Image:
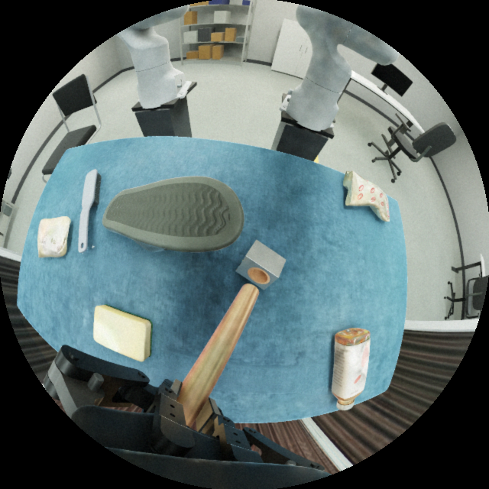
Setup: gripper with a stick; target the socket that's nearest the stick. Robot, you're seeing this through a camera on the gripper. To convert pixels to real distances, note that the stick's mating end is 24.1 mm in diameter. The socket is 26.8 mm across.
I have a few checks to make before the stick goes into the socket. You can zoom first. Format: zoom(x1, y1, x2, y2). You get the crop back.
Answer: zoom(200, 230, 310, 340)
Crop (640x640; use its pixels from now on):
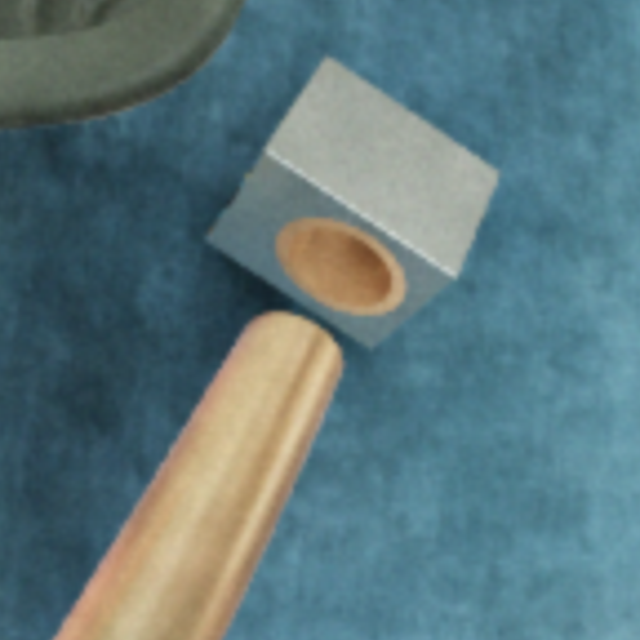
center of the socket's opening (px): [339, 268]
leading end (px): [293, 351]
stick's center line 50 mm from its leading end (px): [202, 527]
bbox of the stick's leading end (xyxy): [243, 311, 344, 390]
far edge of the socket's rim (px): [324, 296]
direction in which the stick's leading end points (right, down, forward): [0.36, -0.46, 0.81]
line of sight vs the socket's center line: 54°
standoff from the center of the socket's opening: 29.1 mm
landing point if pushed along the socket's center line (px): [344, 258]
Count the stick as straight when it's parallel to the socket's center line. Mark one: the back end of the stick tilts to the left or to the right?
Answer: right
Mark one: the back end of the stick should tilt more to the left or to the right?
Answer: left
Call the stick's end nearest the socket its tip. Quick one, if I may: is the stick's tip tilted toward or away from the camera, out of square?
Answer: Away
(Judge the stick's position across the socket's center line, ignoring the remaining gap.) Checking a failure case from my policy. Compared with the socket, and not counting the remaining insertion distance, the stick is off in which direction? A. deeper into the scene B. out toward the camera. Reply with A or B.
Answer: B
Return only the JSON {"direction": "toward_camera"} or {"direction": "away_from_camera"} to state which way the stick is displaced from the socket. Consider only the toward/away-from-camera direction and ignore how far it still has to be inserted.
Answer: {"direction": "toward_camera"}
